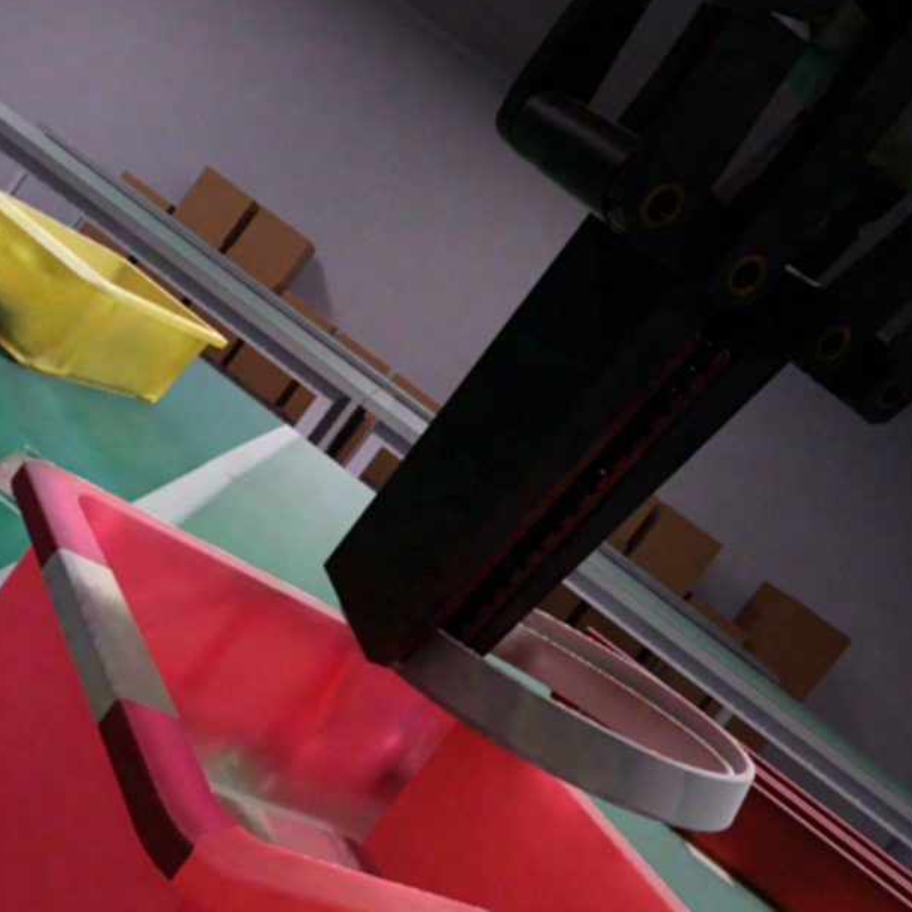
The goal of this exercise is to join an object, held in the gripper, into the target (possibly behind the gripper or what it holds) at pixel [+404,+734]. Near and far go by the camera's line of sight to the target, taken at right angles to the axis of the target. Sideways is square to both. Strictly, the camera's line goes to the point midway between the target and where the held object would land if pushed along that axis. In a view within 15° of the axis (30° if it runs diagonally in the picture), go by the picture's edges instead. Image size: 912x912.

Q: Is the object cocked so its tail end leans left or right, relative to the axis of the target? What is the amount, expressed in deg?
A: Left, 10.7 deg
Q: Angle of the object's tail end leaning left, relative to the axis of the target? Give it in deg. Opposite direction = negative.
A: 10.7
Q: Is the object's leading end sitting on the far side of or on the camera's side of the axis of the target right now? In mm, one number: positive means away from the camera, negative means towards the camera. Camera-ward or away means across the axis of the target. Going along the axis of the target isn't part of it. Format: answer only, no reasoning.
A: 8.5
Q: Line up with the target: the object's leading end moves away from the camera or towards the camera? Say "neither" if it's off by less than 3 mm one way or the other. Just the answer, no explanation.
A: Towards
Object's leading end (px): [513, 706]
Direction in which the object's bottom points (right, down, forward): [-0.44, 0.90, 0.00]
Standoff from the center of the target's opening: 15.7 mm
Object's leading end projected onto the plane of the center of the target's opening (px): [462, 771]
